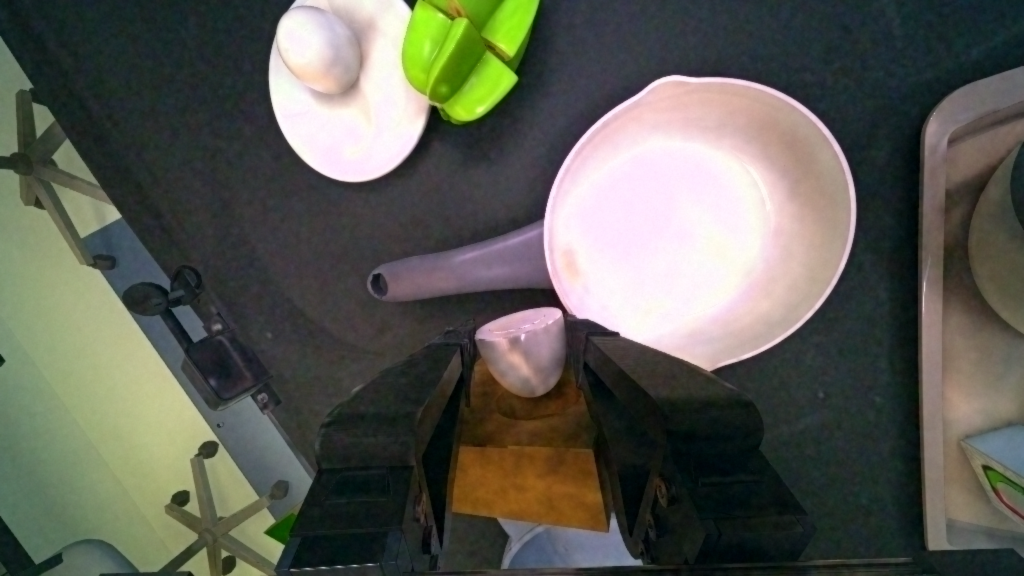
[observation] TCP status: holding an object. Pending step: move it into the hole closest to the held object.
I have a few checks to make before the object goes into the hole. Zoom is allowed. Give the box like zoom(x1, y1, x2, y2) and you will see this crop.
zoom(430, 300, 630, 500)
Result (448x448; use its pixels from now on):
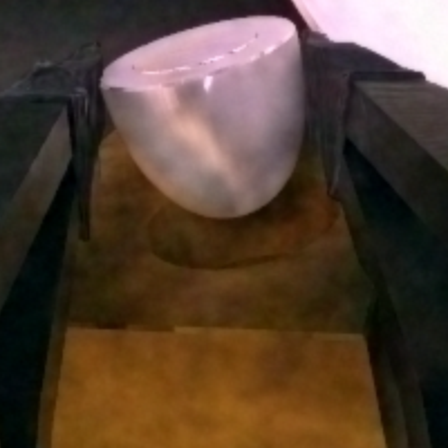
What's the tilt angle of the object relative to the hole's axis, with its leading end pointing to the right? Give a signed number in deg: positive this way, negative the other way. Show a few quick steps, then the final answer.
Leading end at (241, 207)
30 mm back along its center line: (196, 52)
If it were straight, that would be at (207, 50)
The difference has a component of 11.6 px to the left
At about 5.68 px/mm, that's 11.6 / 5.68 = 2.0 mm
Its tail end leans asin(2.0 / 30) = 4° that way, so its leading end points to the right
Answer: +4
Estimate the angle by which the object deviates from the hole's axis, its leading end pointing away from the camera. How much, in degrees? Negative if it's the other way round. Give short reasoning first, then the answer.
If it were straight, the object would be seen about 65° from end-on
It's seen about 65° from end-on
Its tail end leans 65 - 65 = 0°
Answer: 0
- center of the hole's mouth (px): (242, 214)
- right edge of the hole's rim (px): (339, 194)
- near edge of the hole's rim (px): (253, 265)
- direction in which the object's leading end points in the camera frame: [0.27, 0.95, 0.14]
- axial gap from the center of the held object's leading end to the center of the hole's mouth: 2.1 mm
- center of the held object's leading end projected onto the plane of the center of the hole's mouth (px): (243, 218)
